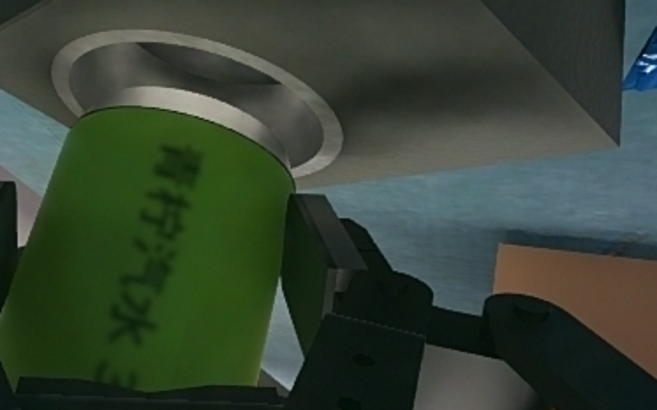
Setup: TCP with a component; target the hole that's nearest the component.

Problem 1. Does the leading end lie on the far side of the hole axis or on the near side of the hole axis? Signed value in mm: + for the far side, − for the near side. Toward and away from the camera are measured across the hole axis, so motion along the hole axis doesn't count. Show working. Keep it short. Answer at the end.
Leading end at [187, 143], hole at [192, 116]
Gap along the axis ≈ 2.4 mm
Pushed straight in, it lands at [189, 134]
Its miss has a component of 18.6 px to the far side
Scale that way ≈ 1.8 px/mm
Offset = 18.6 / 1.8 = 10.3 mm
So: 10.3

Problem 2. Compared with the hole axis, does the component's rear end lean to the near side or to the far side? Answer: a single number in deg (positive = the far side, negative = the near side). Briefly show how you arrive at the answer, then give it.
If it were straight, the component would be seen about 67° from end-on
It's seen about 64° from end-on
Its rear end leans 67 - 64 = 3° to the near side, so its leading end points to the far side
So: -3

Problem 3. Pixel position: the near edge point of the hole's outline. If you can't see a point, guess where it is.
[210, 52]

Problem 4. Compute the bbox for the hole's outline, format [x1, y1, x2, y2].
[68, 41, 323, 173]

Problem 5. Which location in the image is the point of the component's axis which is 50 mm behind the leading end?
[127, 348]

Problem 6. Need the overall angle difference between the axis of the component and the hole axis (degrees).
3°
